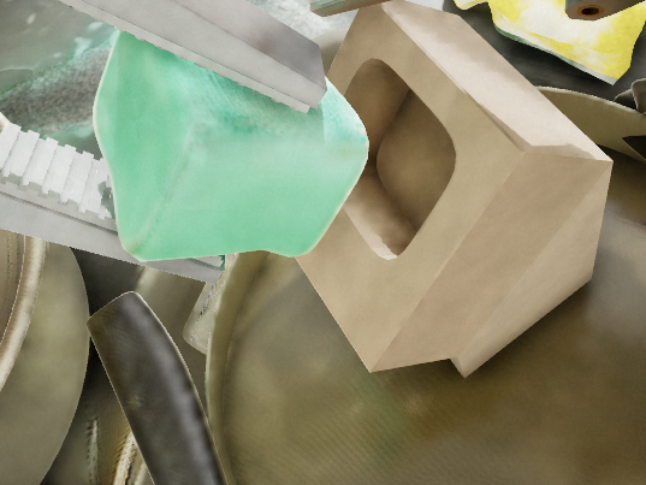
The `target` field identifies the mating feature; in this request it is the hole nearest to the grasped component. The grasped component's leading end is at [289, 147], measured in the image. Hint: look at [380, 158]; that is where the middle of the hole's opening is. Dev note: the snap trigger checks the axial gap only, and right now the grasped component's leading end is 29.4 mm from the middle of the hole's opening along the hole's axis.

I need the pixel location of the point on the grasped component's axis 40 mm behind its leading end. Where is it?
[144, 133]
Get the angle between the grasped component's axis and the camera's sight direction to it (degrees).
49°
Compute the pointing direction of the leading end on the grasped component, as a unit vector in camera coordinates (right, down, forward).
[0.68, -0.05, 0.73]
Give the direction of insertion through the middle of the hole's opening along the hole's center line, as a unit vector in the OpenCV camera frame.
[0.74, -0.04, 0.67]
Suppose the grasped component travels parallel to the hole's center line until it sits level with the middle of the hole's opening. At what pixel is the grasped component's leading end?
[376, 154]
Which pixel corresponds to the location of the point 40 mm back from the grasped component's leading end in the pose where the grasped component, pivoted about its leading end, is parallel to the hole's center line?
[136, 134]
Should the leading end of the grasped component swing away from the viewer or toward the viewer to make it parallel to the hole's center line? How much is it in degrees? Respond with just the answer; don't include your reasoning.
toward, 5°
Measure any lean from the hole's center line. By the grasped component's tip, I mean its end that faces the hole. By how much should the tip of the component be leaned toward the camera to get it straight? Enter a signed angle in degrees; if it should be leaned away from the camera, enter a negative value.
5°
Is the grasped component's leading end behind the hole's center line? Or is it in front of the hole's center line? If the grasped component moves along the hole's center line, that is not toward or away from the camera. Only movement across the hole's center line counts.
behind
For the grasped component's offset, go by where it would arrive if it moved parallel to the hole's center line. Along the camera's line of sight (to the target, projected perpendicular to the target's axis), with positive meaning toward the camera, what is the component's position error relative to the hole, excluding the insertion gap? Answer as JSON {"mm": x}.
{"mm": -1.4}
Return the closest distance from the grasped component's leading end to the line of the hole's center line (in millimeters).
1.7 mm
